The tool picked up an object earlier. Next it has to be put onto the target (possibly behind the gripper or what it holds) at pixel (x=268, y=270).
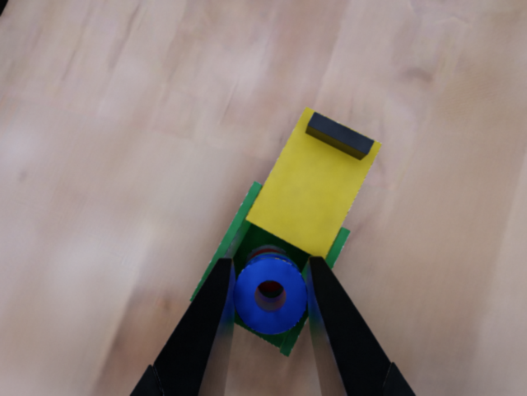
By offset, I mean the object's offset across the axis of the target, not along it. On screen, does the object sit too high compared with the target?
No
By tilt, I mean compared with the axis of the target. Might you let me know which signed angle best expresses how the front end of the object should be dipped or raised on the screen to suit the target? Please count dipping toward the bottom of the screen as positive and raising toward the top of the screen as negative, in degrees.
+4°
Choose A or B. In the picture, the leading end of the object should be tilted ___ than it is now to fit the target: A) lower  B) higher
A
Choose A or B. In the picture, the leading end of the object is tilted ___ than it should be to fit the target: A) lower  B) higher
B
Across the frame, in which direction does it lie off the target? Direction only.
right
